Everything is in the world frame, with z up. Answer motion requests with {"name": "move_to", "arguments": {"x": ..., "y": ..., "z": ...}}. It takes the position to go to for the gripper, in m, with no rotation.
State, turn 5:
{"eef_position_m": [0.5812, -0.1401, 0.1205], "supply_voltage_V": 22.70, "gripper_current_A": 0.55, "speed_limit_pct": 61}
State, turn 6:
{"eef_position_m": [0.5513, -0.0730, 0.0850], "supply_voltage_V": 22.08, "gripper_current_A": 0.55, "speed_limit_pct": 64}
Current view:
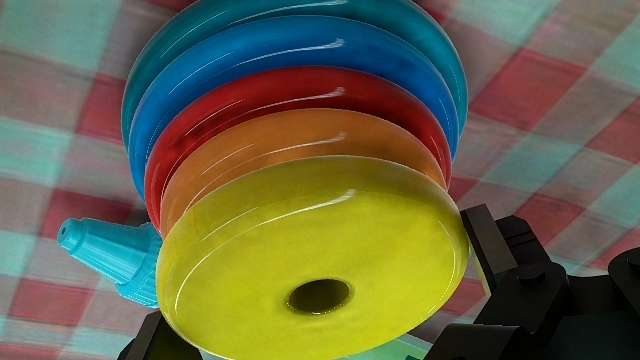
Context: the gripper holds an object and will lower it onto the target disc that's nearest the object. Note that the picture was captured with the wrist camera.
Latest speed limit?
64%
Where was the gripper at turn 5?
[0.5812, -0.1401, 0.1205]
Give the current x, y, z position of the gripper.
[0.5513, -0.0730, 0.0850]
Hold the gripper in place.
{"name": "move_to", "arguments": {"x": 0.5513, "y": -0.0730, "z": 0.0850}}
